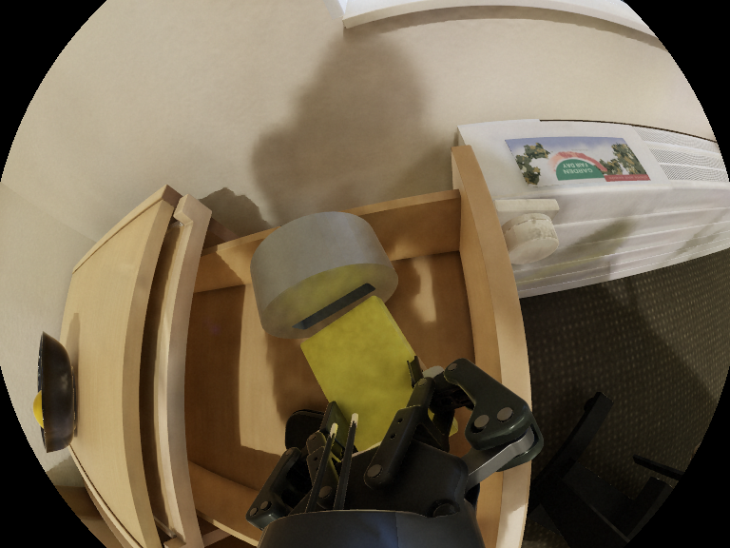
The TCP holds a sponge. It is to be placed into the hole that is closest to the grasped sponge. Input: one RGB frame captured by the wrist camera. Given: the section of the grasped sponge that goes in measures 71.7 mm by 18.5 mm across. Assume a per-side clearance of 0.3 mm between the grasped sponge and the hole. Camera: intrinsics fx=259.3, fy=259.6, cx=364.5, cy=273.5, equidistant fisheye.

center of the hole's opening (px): [332, 308]
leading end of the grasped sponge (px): [338, 321]
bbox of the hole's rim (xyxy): [290, 282, 376, 330]
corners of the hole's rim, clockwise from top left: [290, 327], [367, 282], [376, 288], [304, 330]
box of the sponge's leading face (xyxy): [298, 293, 380, 344]
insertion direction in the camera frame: [-0.38, -0.81, 0.45]
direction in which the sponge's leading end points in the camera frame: [-0.50, -0.79, 0.35]
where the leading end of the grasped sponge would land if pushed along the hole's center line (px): [333, 308]

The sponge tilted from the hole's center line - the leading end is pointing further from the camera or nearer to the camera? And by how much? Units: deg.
nearer, 4.9°

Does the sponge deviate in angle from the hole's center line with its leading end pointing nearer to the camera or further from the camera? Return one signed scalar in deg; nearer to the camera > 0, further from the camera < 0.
4.9

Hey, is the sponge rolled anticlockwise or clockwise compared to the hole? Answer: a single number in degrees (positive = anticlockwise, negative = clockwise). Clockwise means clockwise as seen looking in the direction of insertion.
-0.7

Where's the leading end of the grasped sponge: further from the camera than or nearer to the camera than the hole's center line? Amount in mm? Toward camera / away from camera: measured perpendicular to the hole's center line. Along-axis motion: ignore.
further, 0.1 mm

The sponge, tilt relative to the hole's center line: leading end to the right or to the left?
left

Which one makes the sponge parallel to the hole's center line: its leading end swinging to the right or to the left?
right
